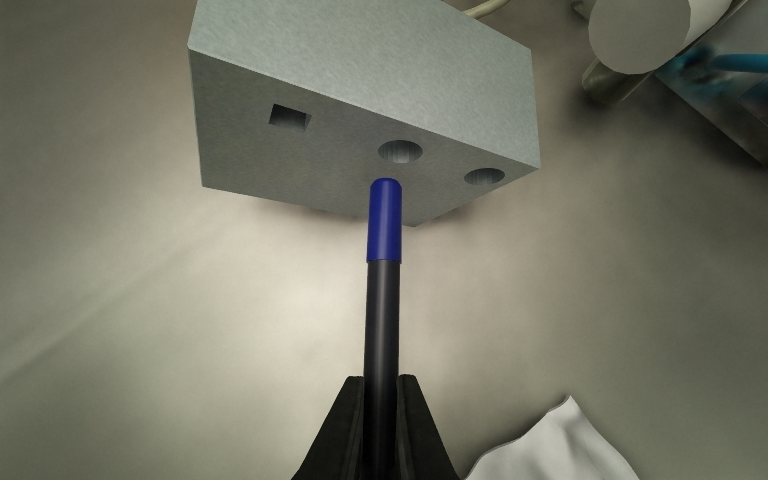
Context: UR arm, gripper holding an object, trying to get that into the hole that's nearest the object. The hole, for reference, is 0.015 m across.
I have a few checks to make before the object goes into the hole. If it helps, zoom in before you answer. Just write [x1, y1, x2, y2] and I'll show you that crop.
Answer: [240, 110, 490, 360]
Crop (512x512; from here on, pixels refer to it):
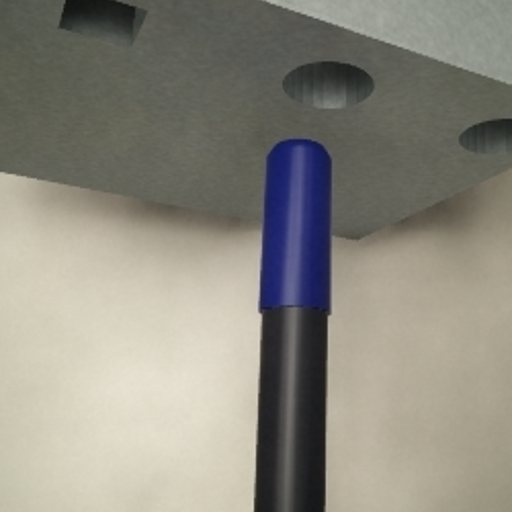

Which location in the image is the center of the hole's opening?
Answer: [328, 86]

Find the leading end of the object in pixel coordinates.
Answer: [299, 150]

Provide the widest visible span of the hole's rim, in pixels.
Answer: 92

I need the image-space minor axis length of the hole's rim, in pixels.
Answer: 47

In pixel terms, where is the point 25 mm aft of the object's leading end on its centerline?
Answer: [295, 294]

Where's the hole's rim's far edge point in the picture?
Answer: [326, 108]

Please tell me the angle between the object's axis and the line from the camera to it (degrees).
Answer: 66

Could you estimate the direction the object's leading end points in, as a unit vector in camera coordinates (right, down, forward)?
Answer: [0.03, -0.97, 0.26]

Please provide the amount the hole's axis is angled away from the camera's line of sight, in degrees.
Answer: 60

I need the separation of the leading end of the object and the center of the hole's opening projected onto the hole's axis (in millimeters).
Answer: 9.2

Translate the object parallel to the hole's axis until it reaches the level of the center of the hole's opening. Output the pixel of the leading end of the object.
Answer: [301, 101]

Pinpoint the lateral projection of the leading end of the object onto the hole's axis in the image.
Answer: [326, 137]

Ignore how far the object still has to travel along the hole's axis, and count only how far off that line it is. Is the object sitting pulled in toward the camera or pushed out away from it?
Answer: Pushed out away from the camera, 5.2 mm.

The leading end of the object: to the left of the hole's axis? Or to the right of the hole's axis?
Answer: left

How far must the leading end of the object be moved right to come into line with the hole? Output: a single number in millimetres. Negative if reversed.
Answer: 4.5
